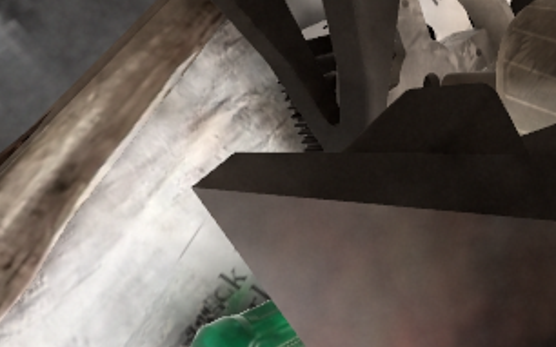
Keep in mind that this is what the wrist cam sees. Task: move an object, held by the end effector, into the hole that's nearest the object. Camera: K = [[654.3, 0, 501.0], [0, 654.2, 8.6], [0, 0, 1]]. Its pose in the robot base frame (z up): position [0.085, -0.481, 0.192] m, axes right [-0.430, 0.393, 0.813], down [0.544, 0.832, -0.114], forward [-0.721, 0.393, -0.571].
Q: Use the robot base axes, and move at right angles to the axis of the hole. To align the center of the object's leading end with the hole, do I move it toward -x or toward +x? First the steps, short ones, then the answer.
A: Move toward the bottom of the picture ≈ -0.5 mm, along [0.59, 0.81, 0.00]
Move away from the viewer ≈ 3.7 mm, along [-0.81, 0.59, 0.00]
x: -0.5 × 0.59 + 3.7 × -0.81 = -3.3 mm
Final answer: -x
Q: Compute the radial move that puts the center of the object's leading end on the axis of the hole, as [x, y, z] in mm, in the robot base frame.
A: [-3.3, 1.8, 0.0]
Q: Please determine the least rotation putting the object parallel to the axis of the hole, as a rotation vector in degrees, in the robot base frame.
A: [-5, -7, 0]
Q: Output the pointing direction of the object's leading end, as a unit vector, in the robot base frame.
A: [-0.13, 0.08, -0.99]
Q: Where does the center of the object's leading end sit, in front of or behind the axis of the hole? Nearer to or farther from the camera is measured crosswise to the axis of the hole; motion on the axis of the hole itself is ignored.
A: in front
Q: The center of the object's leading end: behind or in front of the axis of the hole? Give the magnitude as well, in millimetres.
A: in front, 3.7 mm
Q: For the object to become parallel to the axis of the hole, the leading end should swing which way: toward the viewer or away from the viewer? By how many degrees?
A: toward, 9°
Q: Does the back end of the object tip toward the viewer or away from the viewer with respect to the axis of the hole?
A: toward
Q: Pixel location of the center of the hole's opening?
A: (432, 85)
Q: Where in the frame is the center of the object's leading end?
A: (450, 85)
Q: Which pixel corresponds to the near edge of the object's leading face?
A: (441, 86)
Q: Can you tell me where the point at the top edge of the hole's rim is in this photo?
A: (431, 72)
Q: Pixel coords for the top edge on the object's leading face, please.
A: (450, 73)
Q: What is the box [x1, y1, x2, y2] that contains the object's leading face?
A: [441, 73, 460, 98]
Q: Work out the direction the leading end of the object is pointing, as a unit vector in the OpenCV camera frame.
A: [-0.71, 0.11, 0.69]
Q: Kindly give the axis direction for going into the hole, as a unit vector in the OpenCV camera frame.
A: [-0.81, 0.11, 0.57]
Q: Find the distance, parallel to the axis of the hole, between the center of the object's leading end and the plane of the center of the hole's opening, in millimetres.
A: 11.0 mm
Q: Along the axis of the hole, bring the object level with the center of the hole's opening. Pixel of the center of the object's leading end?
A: (424, 87)
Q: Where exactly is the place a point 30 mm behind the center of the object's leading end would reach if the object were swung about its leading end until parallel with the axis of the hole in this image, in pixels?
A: (532, 80)
